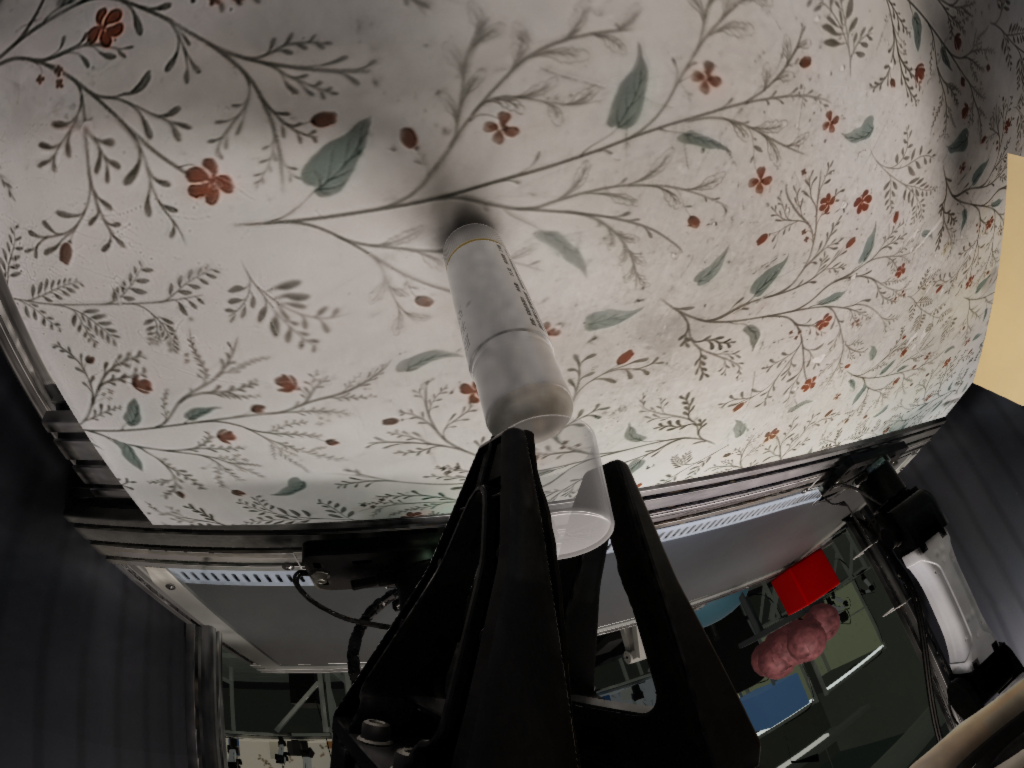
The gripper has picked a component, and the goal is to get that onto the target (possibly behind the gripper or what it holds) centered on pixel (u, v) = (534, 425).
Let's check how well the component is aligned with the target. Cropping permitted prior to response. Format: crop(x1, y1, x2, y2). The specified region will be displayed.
crop(430, 380, 620, 570)
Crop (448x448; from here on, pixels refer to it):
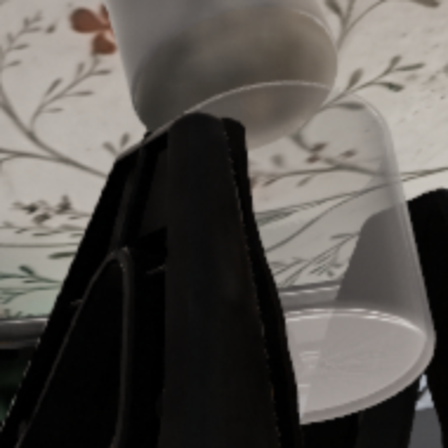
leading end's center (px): [271, 161]
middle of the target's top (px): [245, 106]
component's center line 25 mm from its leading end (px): [304, 372]
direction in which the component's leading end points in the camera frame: [-0.08, -0.70, 0.71]
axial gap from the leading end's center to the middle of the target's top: 5.9 mm
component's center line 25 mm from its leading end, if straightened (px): [343, 367]
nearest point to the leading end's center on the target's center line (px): [260, 148]
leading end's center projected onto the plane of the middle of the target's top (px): [256, 119]

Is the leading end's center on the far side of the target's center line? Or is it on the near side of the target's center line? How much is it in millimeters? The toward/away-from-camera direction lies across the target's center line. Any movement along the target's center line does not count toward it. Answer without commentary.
far side, 2.9 mm

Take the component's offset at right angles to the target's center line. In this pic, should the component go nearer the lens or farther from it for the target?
Nearer

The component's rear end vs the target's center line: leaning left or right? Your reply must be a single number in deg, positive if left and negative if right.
+8.2

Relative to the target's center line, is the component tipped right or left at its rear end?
left

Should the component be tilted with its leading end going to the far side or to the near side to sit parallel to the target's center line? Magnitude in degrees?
near side, 3.3°
